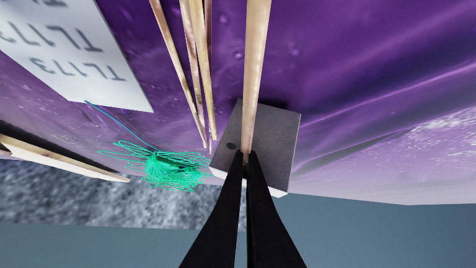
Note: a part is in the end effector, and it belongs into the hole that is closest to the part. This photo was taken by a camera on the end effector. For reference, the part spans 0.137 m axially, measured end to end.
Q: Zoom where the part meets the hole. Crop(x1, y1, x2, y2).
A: crop(200, 130, 300, 230)
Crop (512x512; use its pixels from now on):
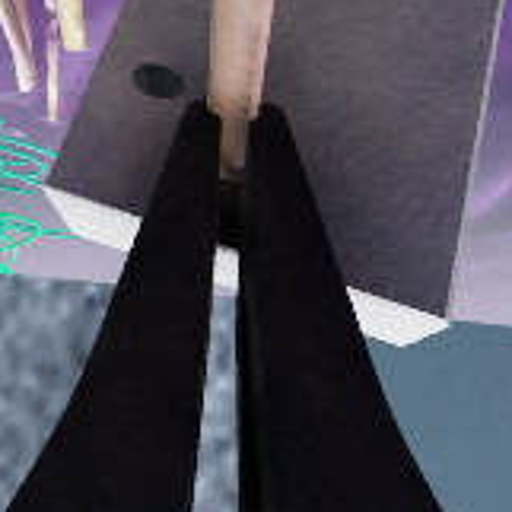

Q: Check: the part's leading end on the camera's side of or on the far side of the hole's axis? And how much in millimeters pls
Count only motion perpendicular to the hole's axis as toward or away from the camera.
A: camera's side, 11 mm

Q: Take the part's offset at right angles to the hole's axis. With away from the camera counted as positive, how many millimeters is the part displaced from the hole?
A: -11 mm

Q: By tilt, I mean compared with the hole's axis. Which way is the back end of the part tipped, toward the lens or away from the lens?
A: Away from the lens

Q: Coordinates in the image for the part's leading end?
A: (227, 167)

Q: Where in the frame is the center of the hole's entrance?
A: (158, 81)

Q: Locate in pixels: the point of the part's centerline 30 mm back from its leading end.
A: (239, 31)

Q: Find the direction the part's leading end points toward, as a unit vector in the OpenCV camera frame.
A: [0.01, 0.52, 0.85]

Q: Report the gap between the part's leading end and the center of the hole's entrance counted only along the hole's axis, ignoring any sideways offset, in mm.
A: 1 mm

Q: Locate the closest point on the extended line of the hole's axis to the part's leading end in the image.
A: (157, 78)
